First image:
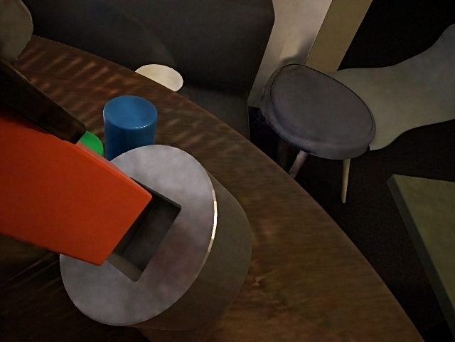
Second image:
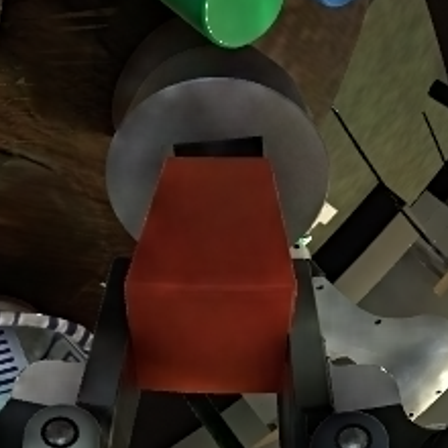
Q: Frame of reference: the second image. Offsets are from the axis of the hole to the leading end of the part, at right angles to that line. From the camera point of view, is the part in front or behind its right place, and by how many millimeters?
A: In front, 2.1 mm
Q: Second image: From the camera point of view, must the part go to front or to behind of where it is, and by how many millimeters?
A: To behind, 2.1 mm
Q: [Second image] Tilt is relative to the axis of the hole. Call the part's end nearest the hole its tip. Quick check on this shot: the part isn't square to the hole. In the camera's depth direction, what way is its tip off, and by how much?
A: Away from the camera, 5°
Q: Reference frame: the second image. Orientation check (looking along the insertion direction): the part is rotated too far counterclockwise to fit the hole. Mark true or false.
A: False
